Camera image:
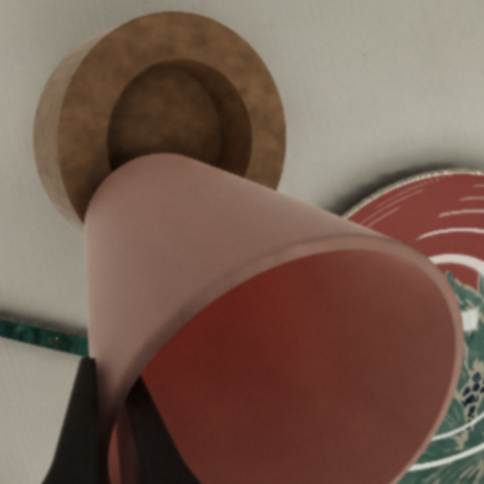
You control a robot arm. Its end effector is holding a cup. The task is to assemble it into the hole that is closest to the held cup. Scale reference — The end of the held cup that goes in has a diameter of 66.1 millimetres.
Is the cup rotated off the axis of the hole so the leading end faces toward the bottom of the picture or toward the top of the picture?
up
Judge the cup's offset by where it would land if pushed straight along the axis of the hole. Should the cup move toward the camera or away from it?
away
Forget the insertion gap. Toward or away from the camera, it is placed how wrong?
Too much toward the camera
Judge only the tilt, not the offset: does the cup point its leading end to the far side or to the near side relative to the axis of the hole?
far side
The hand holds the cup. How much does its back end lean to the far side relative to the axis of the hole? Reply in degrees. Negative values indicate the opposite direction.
-9
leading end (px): [158, 226]
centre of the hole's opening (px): [184, 141]
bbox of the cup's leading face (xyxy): [83, 152, 229, 294]
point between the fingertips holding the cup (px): [103, 364]
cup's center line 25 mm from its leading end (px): [175, 250]
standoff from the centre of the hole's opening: 7.5 mm
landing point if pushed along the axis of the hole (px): [150, 223]
